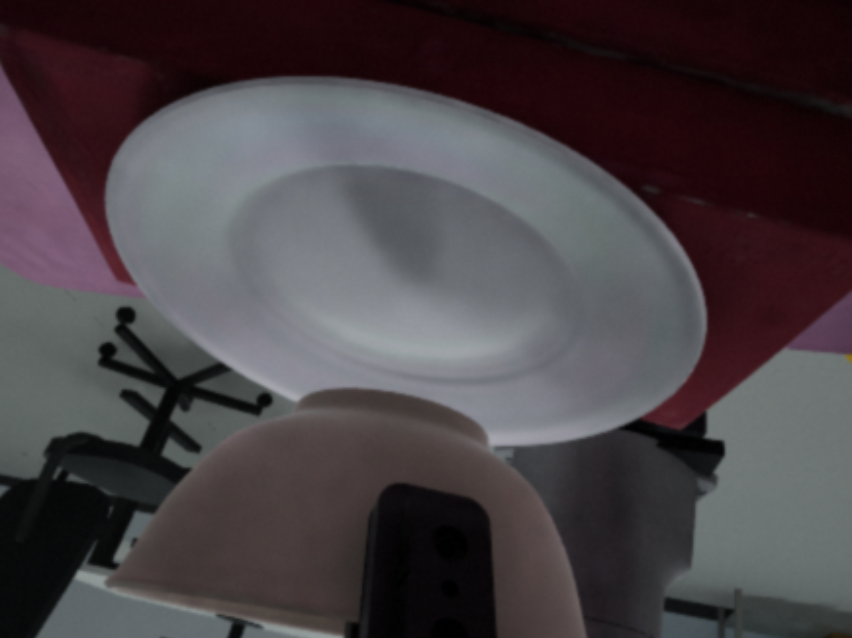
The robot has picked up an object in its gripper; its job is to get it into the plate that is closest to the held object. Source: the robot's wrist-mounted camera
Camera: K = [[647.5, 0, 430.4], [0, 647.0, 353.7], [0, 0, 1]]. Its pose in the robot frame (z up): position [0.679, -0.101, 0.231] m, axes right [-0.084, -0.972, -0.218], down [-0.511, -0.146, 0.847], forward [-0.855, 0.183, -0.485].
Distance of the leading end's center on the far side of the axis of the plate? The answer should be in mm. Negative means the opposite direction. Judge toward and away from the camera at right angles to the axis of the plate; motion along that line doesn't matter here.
0
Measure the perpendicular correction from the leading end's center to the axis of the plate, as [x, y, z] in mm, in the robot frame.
[2.4, 7.5, 0.0]
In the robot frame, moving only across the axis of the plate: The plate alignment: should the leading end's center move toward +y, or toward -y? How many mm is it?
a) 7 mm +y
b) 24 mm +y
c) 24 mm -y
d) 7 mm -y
a
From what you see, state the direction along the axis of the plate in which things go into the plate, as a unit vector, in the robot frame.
[0.00, 0.00, -1.00]
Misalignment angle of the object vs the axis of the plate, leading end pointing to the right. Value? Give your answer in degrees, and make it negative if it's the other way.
-4.3
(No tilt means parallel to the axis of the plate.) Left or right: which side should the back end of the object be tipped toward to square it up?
Left
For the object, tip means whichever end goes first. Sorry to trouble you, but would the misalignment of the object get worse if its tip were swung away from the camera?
No
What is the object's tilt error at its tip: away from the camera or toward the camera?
The tip is off by 3.0° toward the camera.
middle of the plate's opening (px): (393, 325)
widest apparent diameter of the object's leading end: 198 px
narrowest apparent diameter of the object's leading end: 64 px
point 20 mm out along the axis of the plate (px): (377, 381)
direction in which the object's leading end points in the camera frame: [0.15, -0.89, 0.43]
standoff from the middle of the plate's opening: 33 mm
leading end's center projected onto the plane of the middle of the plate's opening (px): (417, 333)
